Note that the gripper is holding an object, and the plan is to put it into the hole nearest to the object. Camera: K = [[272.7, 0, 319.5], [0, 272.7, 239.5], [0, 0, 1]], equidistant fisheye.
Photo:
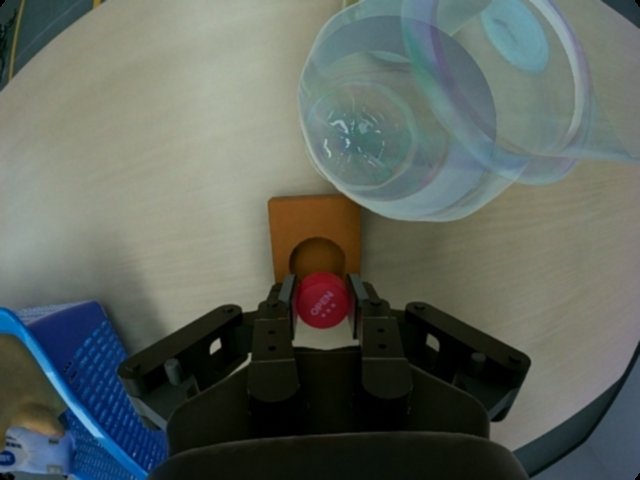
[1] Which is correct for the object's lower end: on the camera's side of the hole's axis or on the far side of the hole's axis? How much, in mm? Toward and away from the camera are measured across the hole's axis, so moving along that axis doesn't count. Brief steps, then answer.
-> Leading end at [322, 295], hole at [317, 264]
Gap along the axis ≈ 14.5 mm
Pushed straight in, it lands at [321, 284]
Its miss has a component of 19.9 px away from the camera
Scale that way ≈ 1.5 px/mm
Offset = 19.9 / 1.5 = 13.3 mm
Answer: 13.3 mm to the far side
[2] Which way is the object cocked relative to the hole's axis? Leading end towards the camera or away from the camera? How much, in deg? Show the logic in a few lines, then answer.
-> Leading end at [322, 295]
10 mm back along its center line: [322, 303]
If it were straight, that would be at [322, 303]
The difference has a component of 0.7 px towards the camera
At about 1.6 px/mm, that's 0.7 / 1.6 = 0.4 mm
Its back end leans asin(0.4 / 10) = 2° that way, so its leading end points away from the camera
Answer: 2° away
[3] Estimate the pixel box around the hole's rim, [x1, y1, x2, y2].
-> [288, 237, 346, 290]
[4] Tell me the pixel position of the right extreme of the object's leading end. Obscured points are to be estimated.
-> [347, 293]
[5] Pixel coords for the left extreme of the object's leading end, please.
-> [297, 296]
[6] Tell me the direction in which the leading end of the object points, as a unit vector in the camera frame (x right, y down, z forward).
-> [-0.01, -0.23, 0.97]
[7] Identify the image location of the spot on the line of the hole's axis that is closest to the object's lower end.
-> [317, 274]
